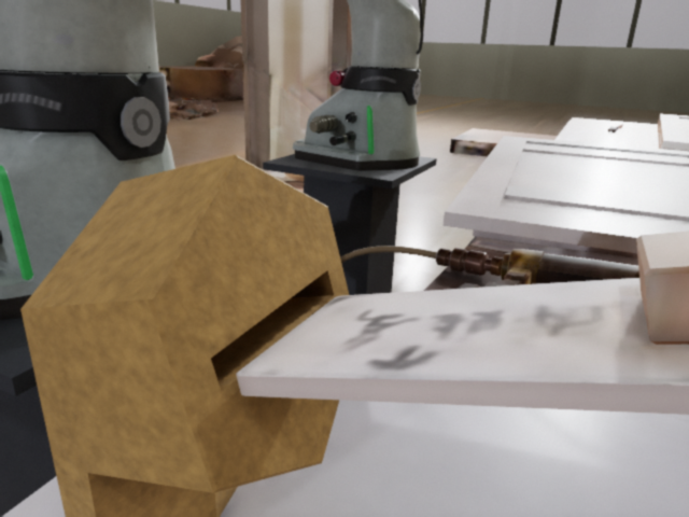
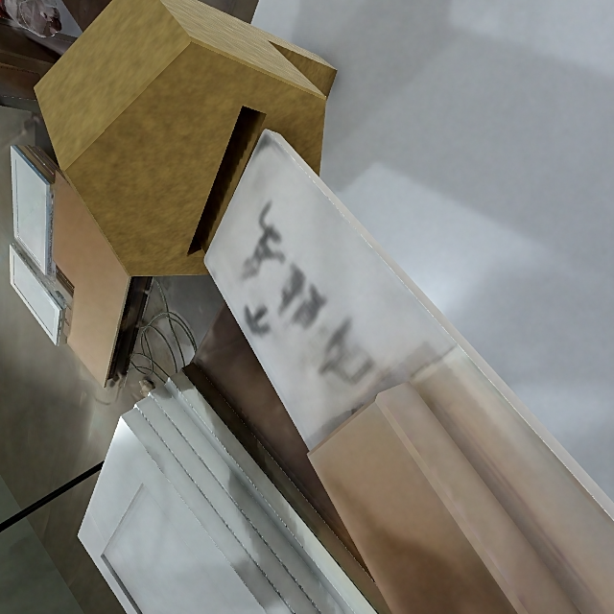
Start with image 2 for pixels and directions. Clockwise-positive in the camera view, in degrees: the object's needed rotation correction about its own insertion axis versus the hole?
-3.0°

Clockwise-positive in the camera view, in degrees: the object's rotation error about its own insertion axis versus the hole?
3.0°

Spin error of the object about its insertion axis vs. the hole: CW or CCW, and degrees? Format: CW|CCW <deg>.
CW 3.0

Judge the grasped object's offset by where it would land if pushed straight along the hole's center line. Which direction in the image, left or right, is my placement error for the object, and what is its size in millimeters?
Right, 2.8 mm

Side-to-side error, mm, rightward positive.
2.8 mm

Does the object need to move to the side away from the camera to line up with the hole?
No
